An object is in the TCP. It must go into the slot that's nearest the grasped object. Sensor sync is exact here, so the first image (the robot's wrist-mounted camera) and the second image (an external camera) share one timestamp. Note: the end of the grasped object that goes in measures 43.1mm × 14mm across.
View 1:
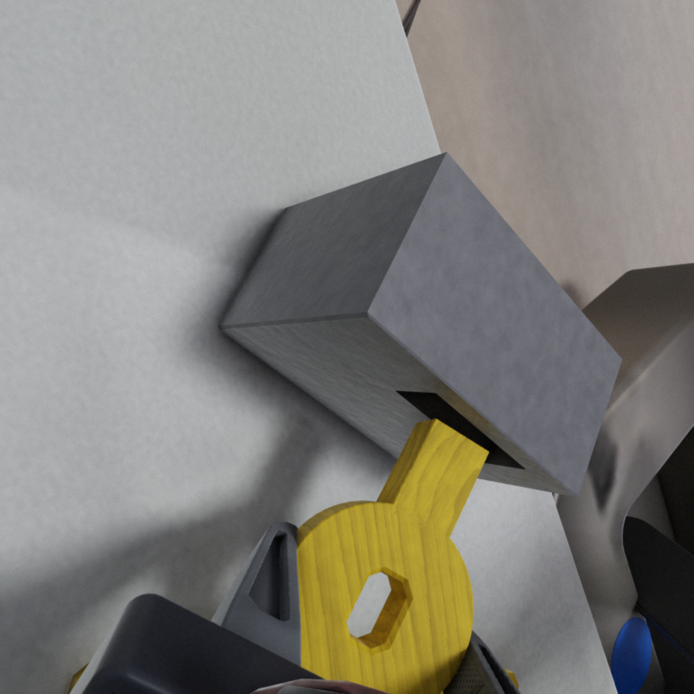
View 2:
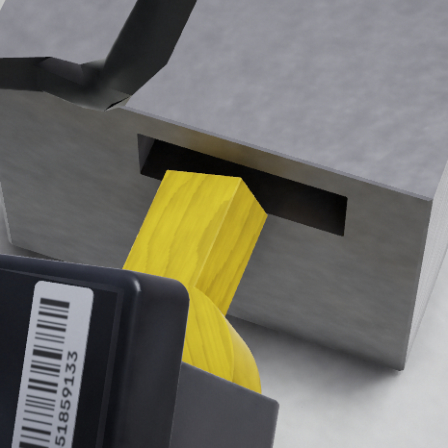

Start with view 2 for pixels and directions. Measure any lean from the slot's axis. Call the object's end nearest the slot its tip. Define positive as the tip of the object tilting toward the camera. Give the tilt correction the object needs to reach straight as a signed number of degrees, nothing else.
-4.0
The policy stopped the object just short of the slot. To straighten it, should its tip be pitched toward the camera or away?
Its tip should be pitched away from the camera.
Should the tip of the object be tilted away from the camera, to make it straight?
Yes
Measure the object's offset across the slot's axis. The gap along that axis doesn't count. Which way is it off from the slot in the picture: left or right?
Left
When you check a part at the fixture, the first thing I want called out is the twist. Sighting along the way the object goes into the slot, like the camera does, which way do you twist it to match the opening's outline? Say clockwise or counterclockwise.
clockwise
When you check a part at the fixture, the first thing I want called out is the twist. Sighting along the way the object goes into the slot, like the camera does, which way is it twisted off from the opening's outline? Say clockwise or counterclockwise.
counterclockwise
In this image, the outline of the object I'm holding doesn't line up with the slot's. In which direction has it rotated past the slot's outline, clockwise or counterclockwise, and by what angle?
Counterclockwise, 23.7°.
